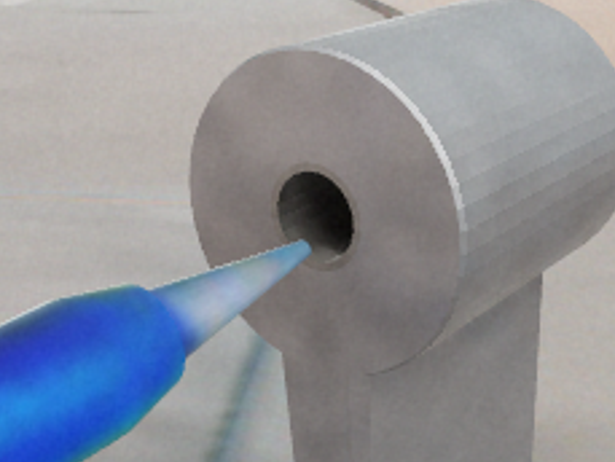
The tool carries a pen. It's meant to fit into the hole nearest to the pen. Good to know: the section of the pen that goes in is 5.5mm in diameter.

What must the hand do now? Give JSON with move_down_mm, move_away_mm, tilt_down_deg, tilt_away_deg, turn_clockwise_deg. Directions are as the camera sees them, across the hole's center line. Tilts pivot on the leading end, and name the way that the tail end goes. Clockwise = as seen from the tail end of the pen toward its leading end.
{"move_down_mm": -2.1, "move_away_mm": -0.9, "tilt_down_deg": -3, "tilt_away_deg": -7, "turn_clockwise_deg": 0}
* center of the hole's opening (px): [314, 217]
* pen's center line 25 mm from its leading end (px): [78, 373]
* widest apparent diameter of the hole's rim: 94 px
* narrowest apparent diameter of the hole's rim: 71 px
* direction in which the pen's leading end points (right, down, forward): [0.62, -0.35, 0.71]
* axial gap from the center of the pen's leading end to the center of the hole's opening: 2.0 mm
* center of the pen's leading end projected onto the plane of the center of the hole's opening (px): [317, 242]
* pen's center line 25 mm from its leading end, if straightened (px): [91, 350]
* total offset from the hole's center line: 2.3 mm
